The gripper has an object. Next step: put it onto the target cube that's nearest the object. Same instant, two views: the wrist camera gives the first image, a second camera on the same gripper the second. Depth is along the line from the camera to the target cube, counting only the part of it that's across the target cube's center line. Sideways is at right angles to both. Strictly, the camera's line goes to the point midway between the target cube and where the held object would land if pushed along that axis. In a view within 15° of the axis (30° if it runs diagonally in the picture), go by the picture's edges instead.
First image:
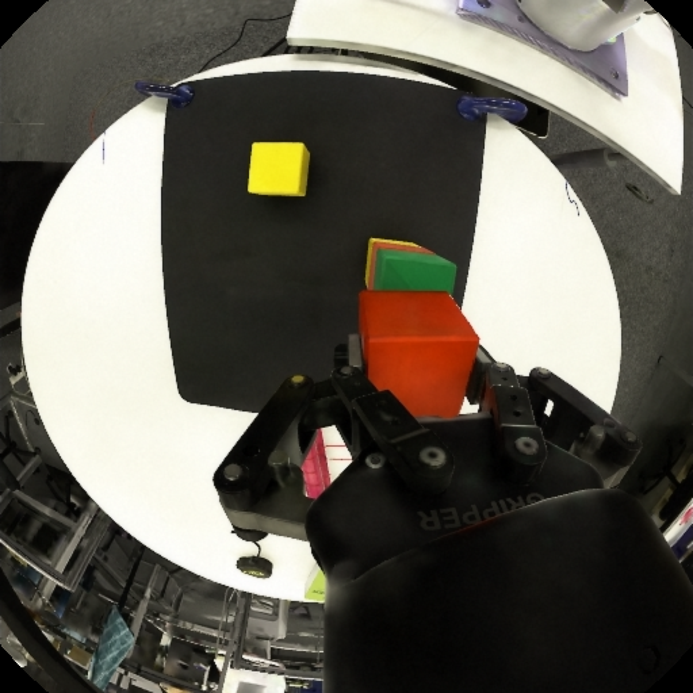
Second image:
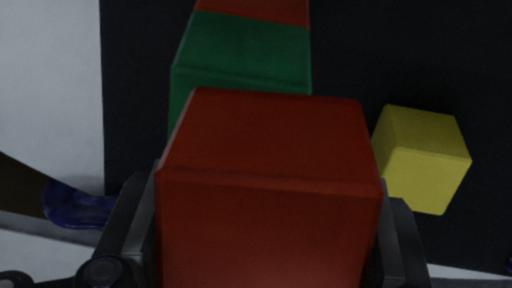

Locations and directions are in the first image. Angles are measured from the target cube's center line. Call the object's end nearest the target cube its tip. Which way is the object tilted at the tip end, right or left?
Right
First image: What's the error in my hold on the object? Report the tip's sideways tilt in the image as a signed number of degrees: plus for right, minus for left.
5°
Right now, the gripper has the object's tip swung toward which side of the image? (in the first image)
Right
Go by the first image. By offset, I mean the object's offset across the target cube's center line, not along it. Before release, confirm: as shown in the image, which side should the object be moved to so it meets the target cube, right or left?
Right
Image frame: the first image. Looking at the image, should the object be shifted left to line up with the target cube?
No
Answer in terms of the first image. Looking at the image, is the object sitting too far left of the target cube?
Yes
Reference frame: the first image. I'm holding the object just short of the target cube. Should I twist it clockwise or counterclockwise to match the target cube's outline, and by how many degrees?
Clockwise, 5 degrees.
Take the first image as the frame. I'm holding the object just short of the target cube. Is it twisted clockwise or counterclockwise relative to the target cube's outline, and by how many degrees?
Counterclockwise, 5 degrees.
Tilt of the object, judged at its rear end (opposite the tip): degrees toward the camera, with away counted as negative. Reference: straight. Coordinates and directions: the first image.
-8°
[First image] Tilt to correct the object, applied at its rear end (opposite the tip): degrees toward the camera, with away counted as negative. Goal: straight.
8°
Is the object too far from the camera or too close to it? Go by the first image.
Too far from the camera, by 1.8 mm.
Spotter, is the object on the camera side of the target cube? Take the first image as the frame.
No
